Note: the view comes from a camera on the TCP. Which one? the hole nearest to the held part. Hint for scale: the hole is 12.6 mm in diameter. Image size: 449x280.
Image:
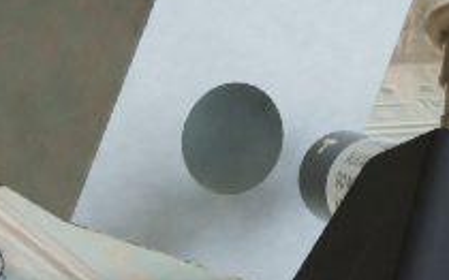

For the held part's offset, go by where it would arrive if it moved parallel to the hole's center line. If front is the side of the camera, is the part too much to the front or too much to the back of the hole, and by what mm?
Too much to the back, 9 mm.
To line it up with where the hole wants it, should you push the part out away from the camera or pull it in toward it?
Pull in
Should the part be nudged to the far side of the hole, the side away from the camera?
No
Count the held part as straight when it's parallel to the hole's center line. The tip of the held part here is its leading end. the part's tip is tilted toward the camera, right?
no
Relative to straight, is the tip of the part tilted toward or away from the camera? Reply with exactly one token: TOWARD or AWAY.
AWAY
